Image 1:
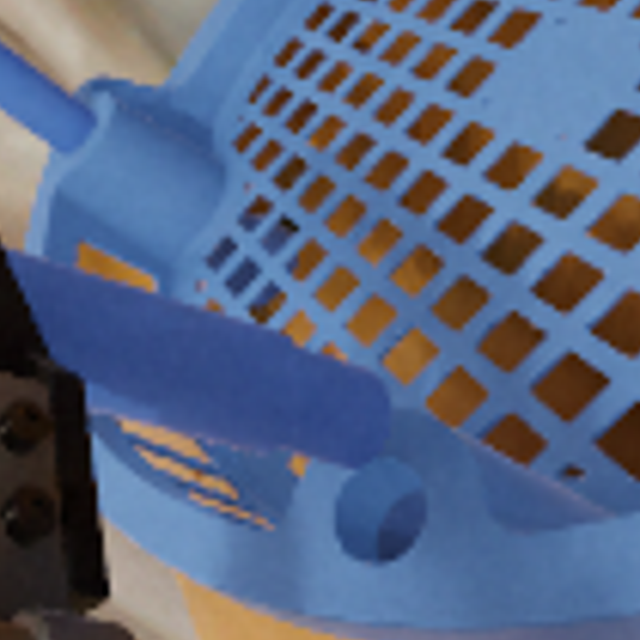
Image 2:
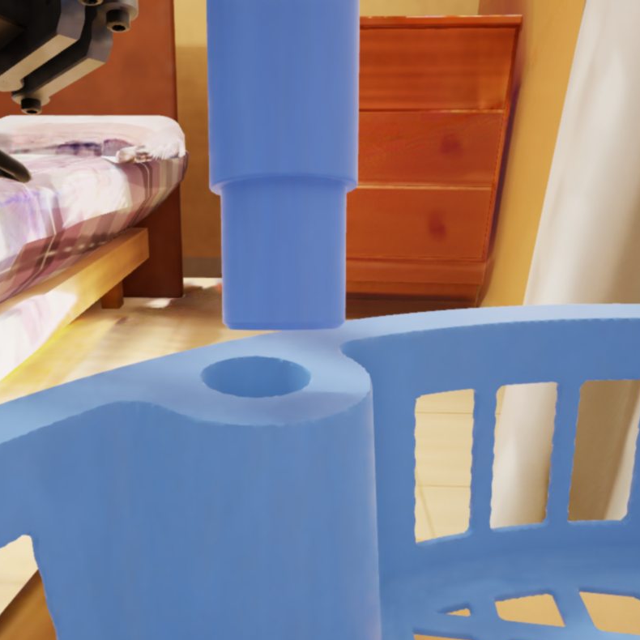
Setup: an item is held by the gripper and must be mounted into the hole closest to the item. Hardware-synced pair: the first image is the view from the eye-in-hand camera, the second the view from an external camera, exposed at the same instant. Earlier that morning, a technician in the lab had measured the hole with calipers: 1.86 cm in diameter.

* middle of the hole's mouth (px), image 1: (377, 510)
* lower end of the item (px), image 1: (357, 417)
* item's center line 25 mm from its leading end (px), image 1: (240, 384)
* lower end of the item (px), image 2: (283, 328)
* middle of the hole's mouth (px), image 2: (256, 375)
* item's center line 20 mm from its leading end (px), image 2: (283, 189)
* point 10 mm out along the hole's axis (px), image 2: (256, 318)
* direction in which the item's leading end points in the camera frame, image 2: [0.01, 0.99, 0.12]
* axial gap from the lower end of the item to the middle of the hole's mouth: 1.19 cm
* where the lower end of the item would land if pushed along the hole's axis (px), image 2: (281, 402)
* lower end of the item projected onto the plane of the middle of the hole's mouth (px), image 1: (400, 448)
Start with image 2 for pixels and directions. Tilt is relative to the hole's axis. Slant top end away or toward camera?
toward
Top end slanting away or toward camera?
away
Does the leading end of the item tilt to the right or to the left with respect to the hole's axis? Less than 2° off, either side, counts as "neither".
neither
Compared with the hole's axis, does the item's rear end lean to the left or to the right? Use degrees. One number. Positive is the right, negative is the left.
-1
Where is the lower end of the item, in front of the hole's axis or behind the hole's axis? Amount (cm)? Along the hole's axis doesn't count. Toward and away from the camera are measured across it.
in front, 1.11 cm
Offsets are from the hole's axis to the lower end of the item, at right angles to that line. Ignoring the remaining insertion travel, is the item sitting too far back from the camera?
No.
